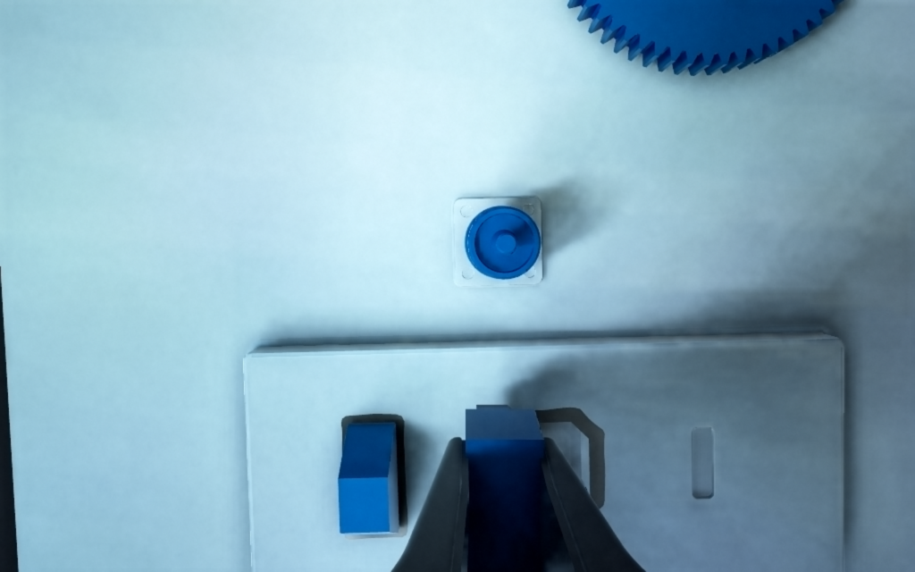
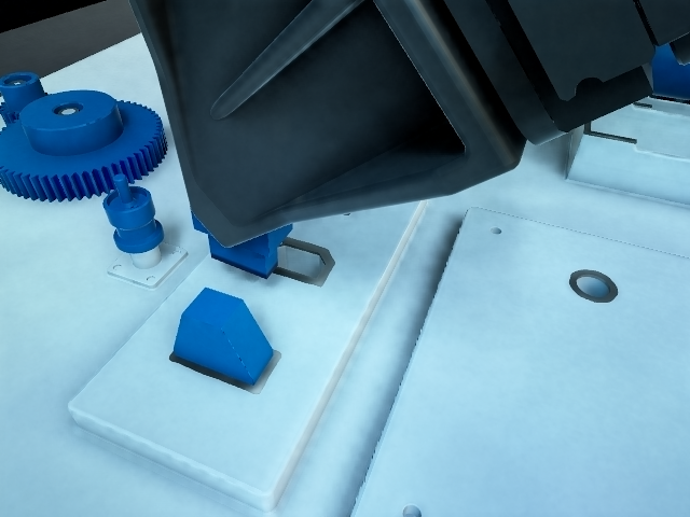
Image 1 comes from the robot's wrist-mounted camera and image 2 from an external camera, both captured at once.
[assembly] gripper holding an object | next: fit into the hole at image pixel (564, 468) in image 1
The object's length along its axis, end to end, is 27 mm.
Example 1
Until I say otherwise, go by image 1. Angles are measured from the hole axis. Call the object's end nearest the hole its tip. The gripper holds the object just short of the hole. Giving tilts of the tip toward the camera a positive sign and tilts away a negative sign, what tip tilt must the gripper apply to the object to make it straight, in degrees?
-4°
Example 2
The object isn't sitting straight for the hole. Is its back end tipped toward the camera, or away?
Away
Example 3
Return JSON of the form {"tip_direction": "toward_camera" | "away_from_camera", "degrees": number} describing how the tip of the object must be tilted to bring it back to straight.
{"tip_direction": "away_from_camera", "degrees": 4}
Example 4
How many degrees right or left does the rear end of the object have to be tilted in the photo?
2° right.
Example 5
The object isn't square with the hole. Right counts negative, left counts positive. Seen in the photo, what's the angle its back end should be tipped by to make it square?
-2°
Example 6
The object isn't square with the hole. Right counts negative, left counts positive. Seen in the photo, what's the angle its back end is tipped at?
2°
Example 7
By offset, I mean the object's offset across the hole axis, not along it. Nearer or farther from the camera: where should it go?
farther
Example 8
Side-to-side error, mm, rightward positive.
-10.8 mm
